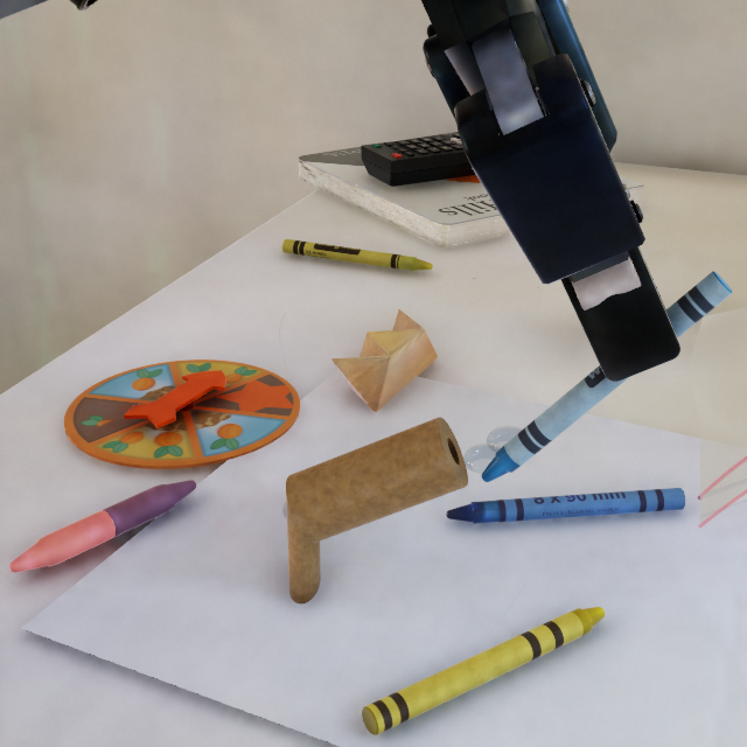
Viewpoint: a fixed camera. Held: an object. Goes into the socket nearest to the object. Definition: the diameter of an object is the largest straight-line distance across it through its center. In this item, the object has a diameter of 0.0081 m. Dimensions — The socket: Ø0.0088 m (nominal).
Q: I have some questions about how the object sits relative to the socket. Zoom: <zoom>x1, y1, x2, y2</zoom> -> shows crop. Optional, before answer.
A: <zoom>430, 400, 600, 570</zoom>
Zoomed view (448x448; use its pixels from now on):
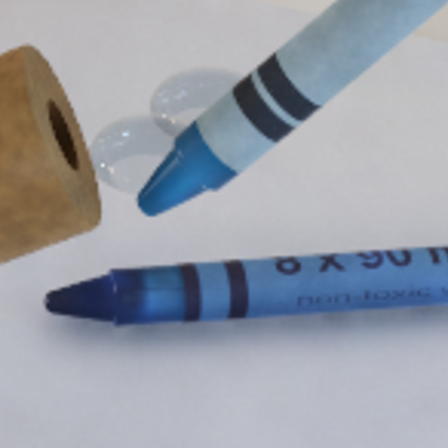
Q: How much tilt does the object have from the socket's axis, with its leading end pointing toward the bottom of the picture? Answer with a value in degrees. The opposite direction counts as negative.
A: 18
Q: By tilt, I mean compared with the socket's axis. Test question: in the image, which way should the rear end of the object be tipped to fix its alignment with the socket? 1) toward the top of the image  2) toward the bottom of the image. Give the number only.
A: 2
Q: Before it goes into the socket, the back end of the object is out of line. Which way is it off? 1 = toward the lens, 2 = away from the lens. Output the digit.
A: 1
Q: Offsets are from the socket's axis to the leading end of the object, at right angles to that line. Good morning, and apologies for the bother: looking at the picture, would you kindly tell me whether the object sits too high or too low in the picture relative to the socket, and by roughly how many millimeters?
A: Too low, by 11.1 mm
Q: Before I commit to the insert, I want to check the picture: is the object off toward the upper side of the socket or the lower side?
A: It's off toward the lower side in the picture.
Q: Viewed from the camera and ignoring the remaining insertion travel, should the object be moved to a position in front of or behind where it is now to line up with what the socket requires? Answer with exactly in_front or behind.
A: in_front
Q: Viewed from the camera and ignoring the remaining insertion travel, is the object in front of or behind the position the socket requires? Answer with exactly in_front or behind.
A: behind
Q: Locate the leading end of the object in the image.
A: (141, 210)
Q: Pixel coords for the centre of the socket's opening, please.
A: (62, 135)
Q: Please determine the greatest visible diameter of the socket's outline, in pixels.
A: 77 px
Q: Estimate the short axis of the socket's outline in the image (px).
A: 16 px
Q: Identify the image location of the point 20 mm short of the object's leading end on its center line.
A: (269, 103)
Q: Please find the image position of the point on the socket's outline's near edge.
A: (55, 137)
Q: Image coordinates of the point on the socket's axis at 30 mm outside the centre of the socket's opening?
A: (307, 41)
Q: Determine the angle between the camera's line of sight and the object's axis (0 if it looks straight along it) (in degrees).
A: 69°
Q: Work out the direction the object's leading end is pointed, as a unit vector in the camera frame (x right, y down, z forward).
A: [-0.69, 0.63, 0.36]
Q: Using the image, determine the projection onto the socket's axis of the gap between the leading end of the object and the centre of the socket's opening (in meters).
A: 0.0048 m
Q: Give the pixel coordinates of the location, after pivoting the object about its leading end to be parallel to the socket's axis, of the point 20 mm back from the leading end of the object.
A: (303, 149)
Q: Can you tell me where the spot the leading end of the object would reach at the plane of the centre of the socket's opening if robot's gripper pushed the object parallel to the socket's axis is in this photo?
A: (103, 224)
